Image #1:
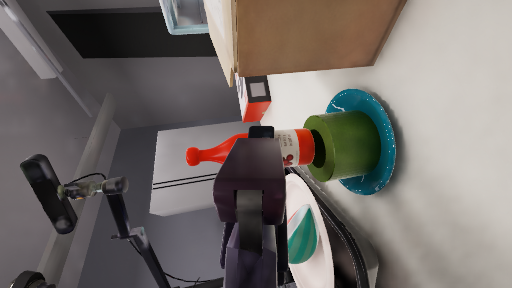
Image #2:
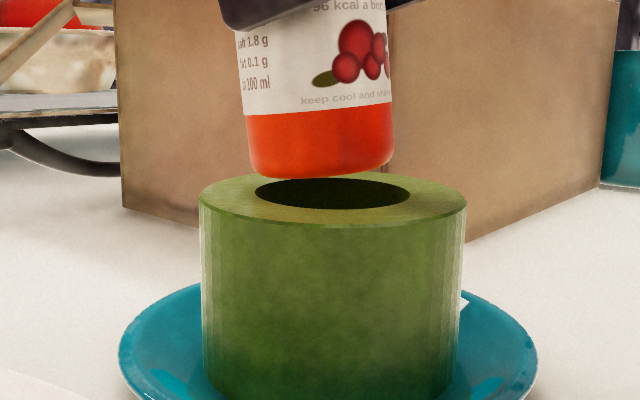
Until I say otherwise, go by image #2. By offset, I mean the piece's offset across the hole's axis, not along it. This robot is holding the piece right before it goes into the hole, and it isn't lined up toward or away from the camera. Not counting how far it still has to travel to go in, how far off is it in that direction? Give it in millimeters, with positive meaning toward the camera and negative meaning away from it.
-3 mm

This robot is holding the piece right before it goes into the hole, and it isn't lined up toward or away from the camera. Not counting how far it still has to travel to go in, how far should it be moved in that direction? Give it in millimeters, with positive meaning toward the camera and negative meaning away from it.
+3 mm

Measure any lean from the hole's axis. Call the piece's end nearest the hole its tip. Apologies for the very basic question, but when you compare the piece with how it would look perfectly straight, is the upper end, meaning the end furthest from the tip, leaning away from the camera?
Yes

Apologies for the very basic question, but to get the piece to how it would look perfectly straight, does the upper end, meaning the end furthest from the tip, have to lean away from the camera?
No

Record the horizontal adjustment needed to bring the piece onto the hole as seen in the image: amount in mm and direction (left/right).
2 mm right

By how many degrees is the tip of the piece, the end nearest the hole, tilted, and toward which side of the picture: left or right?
6° to the right

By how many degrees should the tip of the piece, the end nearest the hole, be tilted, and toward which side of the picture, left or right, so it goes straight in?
6° to the left
